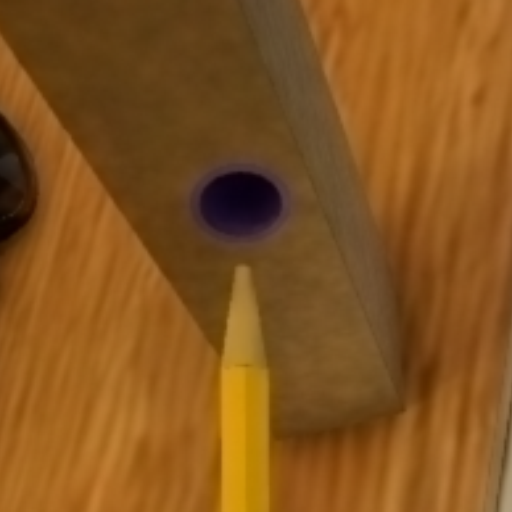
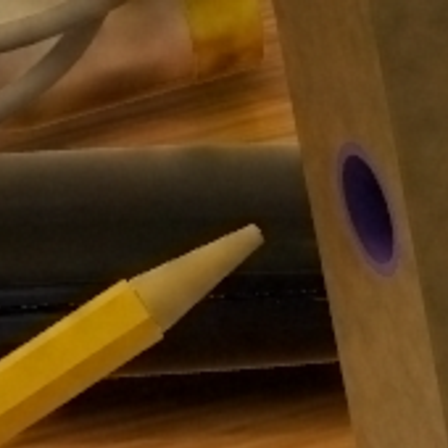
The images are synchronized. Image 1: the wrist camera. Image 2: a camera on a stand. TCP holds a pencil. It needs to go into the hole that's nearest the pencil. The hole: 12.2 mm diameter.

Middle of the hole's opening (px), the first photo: [240, 205]
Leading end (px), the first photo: [243, 267]
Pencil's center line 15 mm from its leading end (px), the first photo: [244, 375]
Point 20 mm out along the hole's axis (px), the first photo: [243, 318]
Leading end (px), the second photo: [259, 232]
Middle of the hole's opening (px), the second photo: [368, 209]
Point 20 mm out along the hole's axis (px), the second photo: [198, 264]
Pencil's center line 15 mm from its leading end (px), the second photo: [140, 310]
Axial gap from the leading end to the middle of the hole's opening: 13 mm
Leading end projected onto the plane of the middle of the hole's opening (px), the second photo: [368, 197]
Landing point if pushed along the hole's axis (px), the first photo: [241, 195]
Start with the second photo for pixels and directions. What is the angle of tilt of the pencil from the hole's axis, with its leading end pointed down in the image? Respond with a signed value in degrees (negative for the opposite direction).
-15
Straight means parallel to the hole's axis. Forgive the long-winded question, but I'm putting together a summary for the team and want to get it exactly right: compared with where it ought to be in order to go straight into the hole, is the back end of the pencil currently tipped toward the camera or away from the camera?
Away
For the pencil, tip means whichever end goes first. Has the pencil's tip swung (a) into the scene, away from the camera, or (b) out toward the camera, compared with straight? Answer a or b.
b
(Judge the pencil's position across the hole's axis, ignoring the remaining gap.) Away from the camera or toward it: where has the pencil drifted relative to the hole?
Toward it
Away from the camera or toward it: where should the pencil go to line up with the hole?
Away from it
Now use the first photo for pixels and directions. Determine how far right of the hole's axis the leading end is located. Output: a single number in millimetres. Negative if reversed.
0
